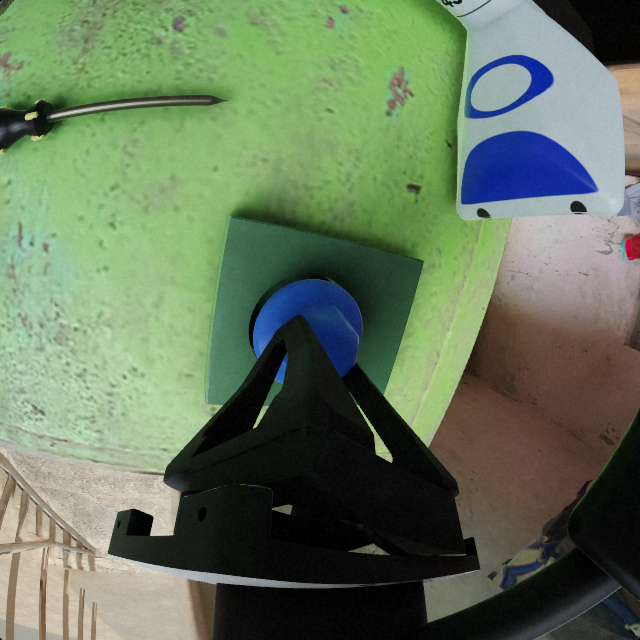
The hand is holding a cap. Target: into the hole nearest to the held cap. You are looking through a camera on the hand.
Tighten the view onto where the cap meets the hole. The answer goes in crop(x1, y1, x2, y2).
crop(170, 230, 370, 430)
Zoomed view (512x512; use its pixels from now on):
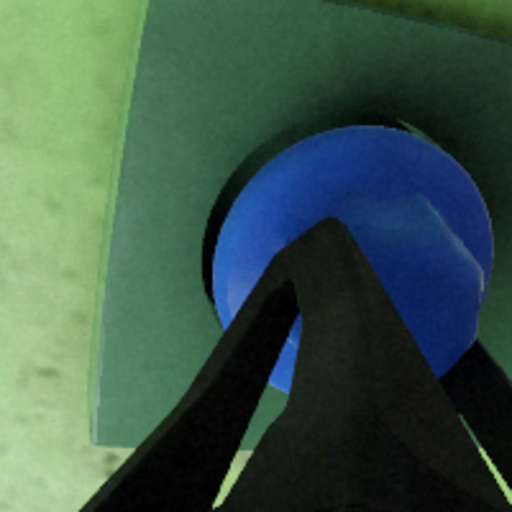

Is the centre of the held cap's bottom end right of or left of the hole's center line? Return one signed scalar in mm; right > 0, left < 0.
-1.7

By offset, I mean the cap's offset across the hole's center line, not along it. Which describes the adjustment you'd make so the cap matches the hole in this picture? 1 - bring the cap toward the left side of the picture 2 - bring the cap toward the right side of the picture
2

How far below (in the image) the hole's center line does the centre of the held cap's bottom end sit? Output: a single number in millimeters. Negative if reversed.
-1.9

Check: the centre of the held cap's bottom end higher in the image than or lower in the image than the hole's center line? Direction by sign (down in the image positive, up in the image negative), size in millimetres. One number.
-1.9

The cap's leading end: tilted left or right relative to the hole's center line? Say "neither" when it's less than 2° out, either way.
neither

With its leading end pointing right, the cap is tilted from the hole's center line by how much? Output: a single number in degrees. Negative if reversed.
1

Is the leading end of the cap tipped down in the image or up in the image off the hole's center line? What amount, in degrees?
1° down
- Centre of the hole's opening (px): (344, 253)
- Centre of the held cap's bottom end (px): (356, 268)
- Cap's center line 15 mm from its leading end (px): (384, 298)
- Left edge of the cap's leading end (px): (213, 288)
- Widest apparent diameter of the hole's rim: 285 px
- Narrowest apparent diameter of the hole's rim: 252 px
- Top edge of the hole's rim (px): (341, 111)
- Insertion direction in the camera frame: [-0.36, -0.32, 0.87]
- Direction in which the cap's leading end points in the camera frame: [-0.35, -0.31, 0.88]
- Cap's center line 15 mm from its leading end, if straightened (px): (385, 299)
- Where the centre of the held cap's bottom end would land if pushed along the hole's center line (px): (336, 246)
